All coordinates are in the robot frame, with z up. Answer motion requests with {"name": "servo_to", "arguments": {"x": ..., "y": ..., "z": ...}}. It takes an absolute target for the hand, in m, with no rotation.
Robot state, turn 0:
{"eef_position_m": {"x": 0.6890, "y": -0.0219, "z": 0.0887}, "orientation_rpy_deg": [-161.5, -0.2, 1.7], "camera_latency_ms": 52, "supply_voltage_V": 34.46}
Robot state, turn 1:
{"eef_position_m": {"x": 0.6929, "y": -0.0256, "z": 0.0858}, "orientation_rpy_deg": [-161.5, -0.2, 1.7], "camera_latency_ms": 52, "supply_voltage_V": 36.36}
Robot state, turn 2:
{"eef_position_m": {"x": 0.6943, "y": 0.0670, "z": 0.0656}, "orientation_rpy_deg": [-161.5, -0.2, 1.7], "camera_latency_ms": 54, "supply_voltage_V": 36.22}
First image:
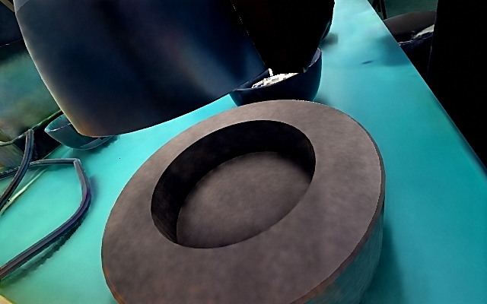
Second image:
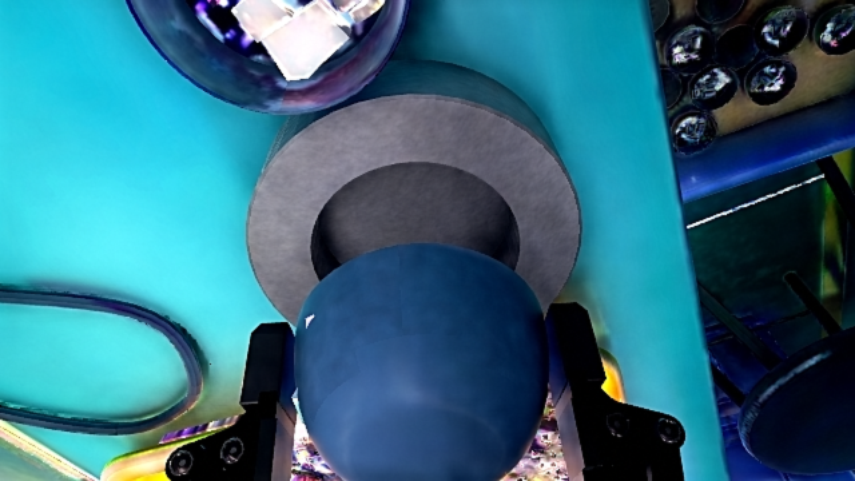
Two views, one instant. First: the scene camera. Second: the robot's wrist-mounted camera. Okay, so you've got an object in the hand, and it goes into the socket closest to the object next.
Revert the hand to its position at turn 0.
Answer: {"name": "servo_to", "arguments": {"x": 0.6890, "y": -0.0219, "z": 0.0887}}
